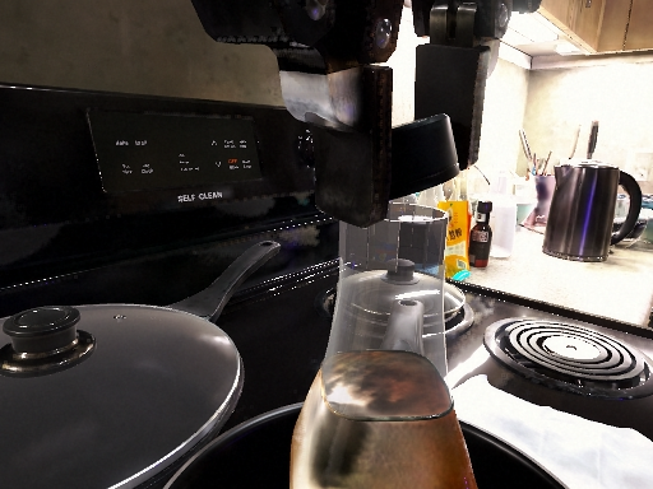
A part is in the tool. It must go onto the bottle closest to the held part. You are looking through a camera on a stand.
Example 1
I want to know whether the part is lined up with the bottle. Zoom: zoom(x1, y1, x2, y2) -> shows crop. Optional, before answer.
zoom(310, 100, 490, 280)
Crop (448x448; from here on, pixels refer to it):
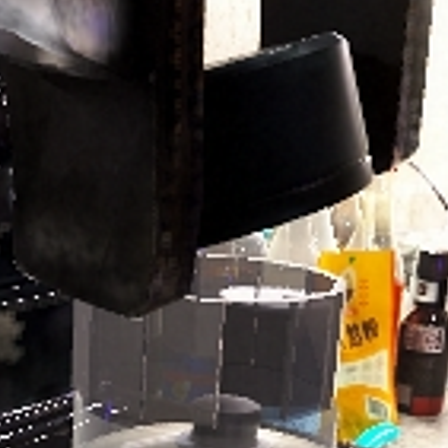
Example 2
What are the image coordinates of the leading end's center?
(215, 226)
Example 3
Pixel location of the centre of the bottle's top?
(210, 274)
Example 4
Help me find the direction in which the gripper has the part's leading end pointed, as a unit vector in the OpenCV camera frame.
[0.26, 0.94, 0.24]
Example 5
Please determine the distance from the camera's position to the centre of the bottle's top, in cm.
14.1 cm
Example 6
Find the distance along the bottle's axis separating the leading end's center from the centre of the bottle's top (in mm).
6.2 mm
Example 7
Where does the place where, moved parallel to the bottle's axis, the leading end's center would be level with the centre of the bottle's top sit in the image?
(212, 275)
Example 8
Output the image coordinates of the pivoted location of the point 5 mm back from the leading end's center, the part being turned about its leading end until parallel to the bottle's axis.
(217, 187)
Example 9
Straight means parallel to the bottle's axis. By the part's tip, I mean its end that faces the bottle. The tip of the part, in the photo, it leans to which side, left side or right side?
right
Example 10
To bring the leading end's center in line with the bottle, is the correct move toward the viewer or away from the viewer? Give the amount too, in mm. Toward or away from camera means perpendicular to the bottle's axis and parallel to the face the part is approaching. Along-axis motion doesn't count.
Can't tell exactly from this view: somewhere between 7.0 mm toward and 4.0 mm away. A closer look or another angle would help.
